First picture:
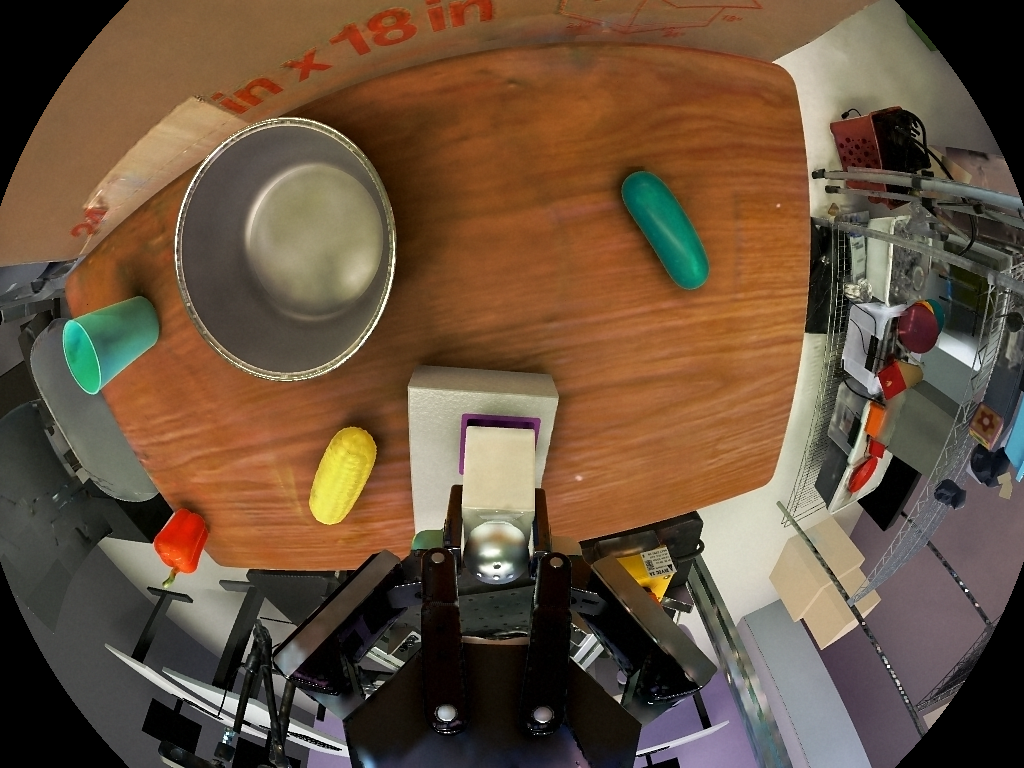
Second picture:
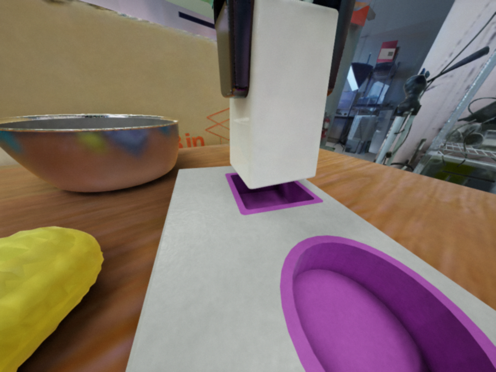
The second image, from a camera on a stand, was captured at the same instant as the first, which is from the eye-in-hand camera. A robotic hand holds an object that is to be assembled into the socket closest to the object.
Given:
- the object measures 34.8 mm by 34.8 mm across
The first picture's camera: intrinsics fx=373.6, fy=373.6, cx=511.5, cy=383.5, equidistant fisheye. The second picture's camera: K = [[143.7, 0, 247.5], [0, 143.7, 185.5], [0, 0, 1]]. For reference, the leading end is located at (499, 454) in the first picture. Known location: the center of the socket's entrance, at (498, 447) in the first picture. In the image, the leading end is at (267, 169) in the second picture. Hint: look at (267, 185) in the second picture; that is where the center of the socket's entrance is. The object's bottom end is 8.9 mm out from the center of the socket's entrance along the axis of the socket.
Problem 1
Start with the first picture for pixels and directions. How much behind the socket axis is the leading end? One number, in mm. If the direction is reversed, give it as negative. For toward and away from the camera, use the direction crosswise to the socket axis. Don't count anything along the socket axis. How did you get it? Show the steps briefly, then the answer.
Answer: The first picture: leading end at (499, 454), socket at (498, 447)
The second picture: leading end at (267, 169), socket at (267, 185)
Let g be the gap along the axis, d the offset away from the first picture's camera, and s the offset to the right in the first picture
s ≈ 0.3 mm
In the first picture it looks 3.5 mm out along the axis: 0.6 g + 0.8 d = 3.5
In the second picture it looks 8.7 mm out along the axis: 0.88 g - 0.38 d + 0.28 s = 8.7
Solving: g = 8.8 mm, d = -2.2 mm
=> -2.2
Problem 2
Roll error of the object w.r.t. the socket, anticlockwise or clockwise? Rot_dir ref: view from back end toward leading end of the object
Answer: Anticlockwise
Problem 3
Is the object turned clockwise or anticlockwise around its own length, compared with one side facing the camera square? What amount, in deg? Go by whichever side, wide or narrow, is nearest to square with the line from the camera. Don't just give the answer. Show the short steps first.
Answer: Across its leading end, its midline runs from (466, 452) to (531, 456)
Square to the camera, that would run from (466, 453) to (531, 455)
So it's rolled about 1° clockwise
=> 1° clockwise
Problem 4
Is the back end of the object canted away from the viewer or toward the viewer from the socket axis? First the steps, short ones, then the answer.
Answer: Leading end at (499, 454)
50 mm back along its center line: (497, 522)
If it were straight, that would be at (504, 524)
The difference has a component of 2.1 px toward the viewer
At about 1.53 px/mm, that's 2.1 / 1.53 = 1.4 mm
Its back end leans asin(1.4 / 50) = 2° that way, so its leading end points away from the viewer
=> Toward
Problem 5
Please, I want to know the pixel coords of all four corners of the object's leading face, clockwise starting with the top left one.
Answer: (466, 424), (535, 428), (528, 480), (466, 477)
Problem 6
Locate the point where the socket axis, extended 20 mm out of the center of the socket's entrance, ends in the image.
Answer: (499, 471)
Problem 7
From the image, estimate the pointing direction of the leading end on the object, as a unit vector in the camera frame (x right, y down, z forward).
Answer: [-0.01, -0.43, 0.90]
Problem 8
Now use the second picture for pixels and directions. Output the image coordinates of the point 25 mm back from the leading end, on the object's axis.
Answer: (270, 119)
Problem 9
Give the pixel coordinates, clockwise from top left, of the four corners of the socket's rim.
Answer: (230, 175), (280, 170), (315, 199), (246, 210)
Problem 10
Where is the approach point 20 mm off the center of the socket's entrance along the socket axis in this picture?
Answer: (272, 150)
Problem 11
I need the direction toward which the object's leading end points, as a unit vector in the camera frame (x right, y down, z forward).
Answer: [0.01, 0.87, 0.49]
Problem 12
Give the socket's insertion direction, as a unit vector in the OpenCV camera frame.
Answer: [-0.05, 0.87, 0.49]
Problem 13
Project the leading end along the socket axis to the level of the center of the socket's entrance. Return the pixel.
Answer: (266, 183)
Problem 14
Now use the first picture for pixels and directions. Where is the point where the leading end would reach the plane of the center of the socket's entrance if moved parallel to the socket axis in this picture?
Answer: (498, 444)
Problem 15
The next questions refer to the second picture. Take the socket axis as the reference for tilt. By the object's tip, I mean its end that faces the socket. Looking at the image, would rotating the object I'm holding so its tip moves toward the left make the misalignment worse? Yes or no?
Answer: No
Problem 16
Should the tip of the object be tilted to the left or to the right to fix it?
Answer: The tip should be tilted to the left.
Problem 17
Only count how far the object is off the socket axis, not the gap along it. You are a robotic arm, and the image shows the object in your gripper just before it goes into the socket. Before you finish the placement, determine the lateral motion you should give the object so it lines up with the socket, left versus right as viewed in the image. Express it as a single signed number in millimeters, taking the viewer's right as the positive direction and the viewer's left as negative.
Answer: +1.0 mm
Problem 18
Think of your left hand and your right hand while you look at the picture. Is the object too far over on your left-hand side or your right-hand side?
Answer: It's too far over on the left-hand side.
